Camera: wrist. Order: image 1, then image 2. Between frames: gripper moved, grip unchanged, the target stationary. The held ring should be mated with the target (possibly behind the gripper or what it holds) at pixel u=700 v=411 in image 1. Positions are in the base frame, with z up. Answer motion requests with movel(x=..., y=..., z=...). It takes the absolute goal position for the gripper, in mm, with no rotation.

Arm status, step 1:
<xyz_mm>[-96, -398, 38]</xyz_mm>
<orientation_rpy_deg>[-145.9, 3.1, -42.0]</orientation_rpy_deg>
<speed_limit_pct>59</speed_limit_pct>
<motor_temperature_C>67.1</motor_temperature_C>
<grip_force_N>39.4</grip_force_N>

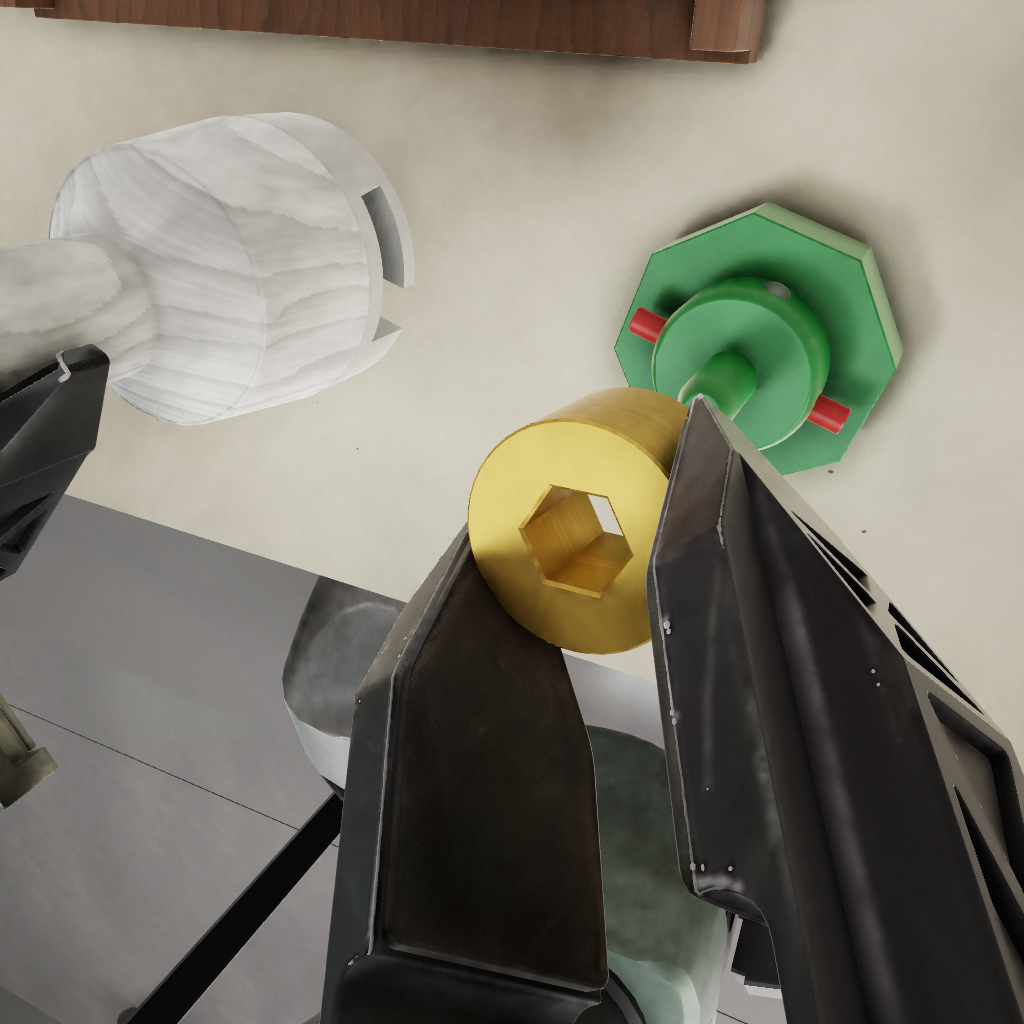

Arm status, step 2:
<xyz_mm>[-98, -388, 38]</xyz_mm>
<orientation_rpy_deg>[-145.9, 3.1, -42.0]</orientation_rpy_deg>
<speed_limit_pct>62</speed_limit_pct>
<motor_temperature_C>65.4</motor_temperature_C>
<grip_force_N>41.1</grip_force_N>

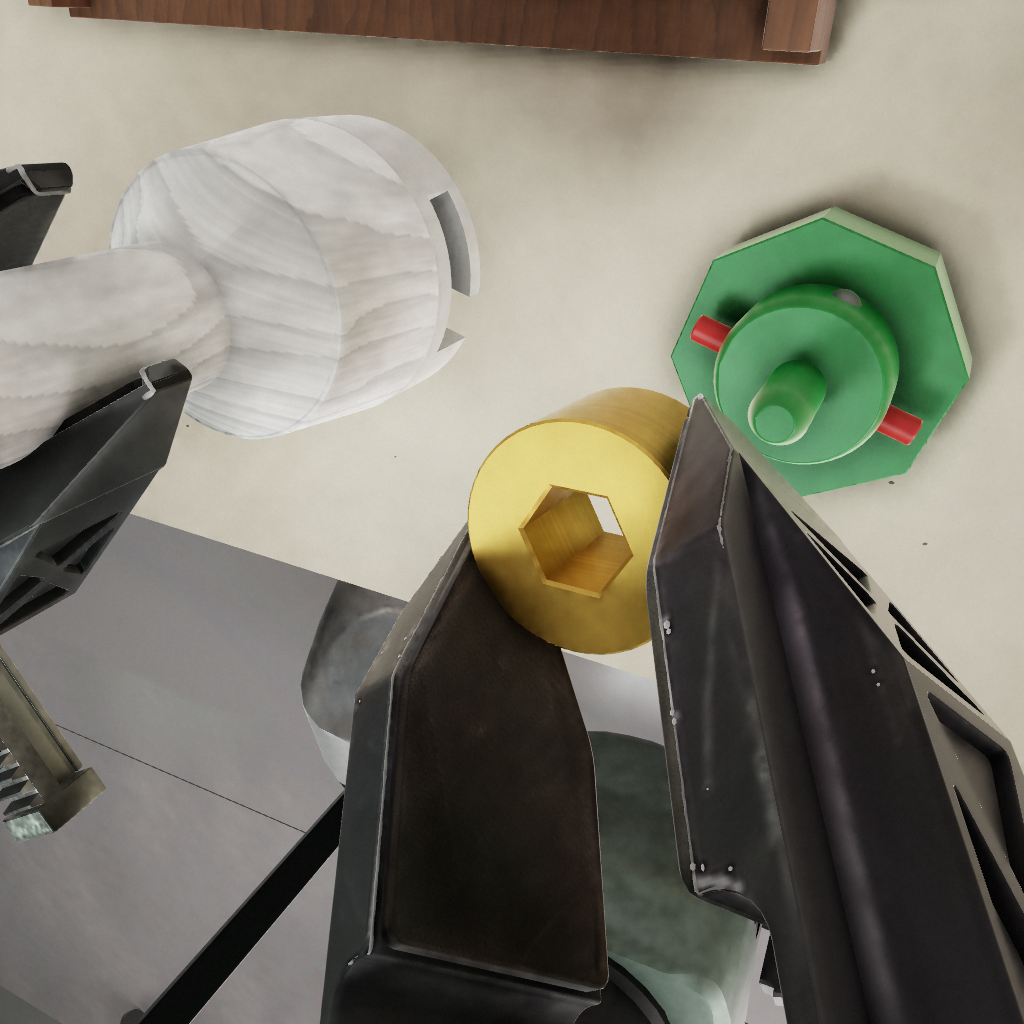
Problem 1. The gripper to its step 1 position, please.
movel(x=-96, y=-398, z=38)
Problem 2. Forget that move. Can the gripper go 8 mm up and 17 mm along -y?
movel(x=-98, y=-405, z=46)
